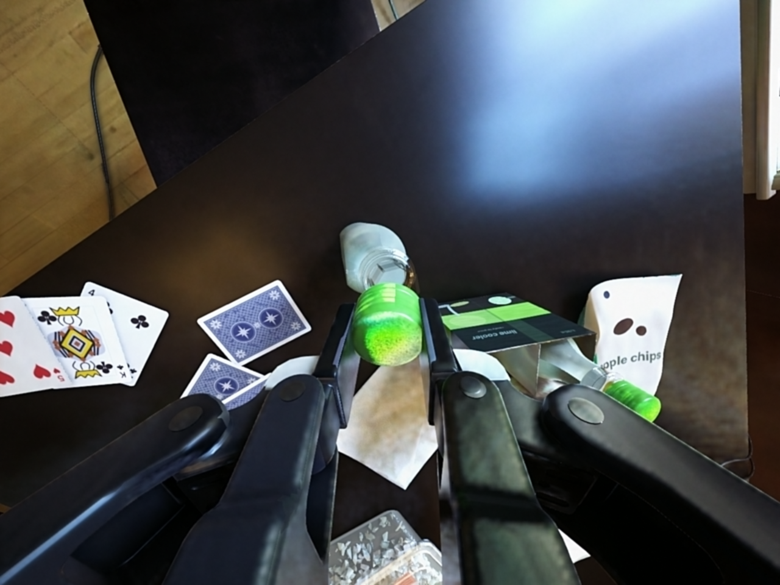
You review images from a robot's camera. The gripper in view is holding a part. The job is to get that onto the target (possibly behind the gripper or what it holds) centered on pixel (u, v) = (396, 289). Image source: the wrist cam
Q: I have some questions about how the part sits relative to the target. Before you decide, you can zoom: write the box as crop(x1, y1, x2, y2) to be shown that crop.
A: crop(320, 230, 460, 370)
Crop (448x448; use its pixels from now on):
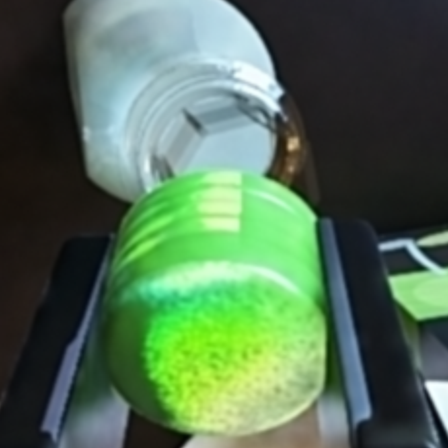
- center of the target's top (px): [245, 190]
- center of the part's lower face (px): [221, 258]
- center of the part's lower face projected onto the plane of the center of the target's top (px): [211, 240]
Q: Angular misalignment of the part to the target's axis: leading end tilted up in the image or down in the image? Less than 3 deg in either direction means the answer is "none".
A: up
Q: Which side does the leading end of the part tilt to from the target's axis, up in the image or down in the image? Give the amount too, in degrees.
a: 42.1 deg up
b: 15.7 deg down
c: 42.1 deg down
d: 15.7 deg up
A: d
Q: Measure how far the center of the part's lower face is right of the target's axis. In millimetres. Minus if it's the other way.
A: -4.4
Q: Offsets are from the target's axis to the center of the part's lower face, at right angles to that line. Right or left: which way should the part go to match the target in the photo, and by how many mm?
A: Right, 4.4 mm
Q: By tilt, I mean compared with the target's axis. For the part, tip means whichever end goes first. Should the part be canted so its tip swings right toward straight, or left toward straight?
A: Left
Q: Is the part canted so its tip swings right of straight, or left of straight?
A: Right
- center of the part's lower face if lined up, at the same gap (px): [257, 204]
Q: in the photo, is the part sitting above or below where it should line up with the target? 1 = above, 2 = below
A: 2
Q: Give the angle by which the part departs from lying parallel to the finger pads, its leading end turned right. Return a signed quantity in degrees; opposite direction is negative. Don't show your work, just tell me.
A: +1.4
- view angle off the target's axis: 21.0 deg
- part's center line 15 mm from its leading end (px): [215, 342]
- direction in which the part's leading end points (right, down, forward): [0.04, -0.54, 0.84]
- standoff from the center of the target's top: 6.3 mm
